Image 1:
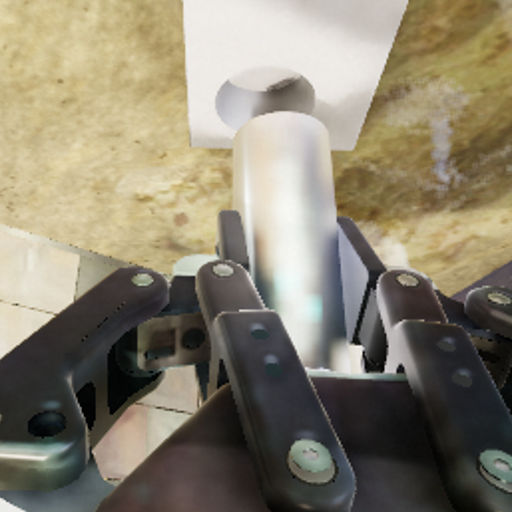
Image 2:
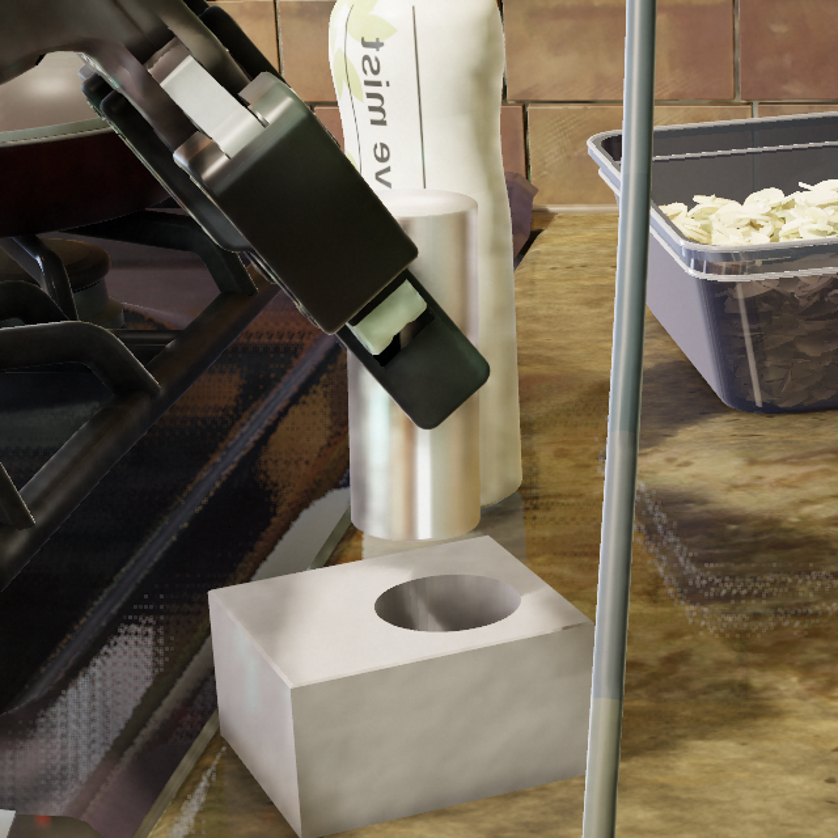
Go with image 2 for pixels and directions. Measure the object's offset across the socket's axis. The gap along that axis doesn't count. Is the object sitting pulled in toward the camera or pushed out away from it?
Pushed out away from the camera, 2.1 mm.
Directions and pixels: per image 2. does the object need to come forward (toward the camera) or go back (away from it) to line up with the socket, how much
forward, 2.1 mm
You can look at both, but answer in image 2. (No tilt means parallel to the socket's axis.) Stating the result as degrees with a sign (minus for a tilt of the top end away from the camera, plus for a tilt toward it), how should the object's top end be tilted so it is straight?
+2°
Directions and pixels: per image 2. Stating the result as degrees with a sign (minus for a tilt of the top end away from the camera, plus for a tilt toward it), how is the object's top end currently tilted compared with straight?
-2°
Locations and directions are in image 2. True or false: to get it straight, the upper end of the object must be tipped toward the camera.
True
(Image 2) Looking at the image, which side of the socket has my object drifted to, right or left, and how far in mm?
Left, 6.6 mm
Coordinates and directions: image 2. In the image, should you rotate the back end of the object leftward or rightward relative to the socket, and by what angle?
Leftward, 3°
